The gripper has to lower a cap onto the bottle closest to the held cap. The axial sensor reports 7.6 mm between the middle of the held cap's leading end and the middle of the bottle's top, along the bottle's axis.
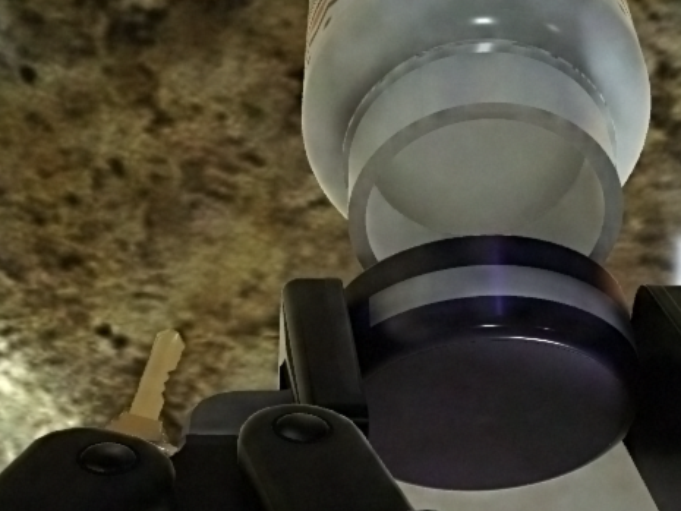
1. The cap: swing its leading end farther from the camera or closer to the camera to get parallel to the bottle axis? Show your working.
If it were straight, the cap would be seen about 41° from end-on
It's seen about 54° from end-on
Its back end leans 54 - 41 = 13° farther from the camera, so its leading end points closer to the camera
Answer: farther
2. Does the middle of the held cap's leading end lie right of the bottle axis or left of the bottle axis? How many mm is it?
2.6 mm left
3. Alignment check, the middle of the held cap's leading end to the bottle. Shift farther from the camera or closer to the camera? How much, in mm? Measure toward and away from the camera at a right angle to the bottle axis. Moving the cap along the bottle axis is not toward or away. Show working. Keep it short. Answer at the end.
Leading end at (473, 327), bottle at (483, 219)
Gap along the axis ≈ 7.6 mm
Pushed straight on, it lands at (470, 291)
Its miss has a component of 70.6 px farther from the camera
Scale that way ≈ 5.83 px/mm
Offset = 70.6 / 5.83 = 12.1 mm
Answer: 12.1 mm closer
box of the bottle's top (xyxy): [346, 101, 623, 322]
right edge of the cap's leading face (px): (627, 312)
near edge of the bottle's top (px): (472, 102)
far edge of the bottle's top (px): (493, 322)
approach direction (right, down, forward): [0.09, -0.63, 0.77]
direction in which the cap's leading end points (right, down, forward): [0.04, -0.79, 0.61]
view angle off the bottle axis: 36 degrees
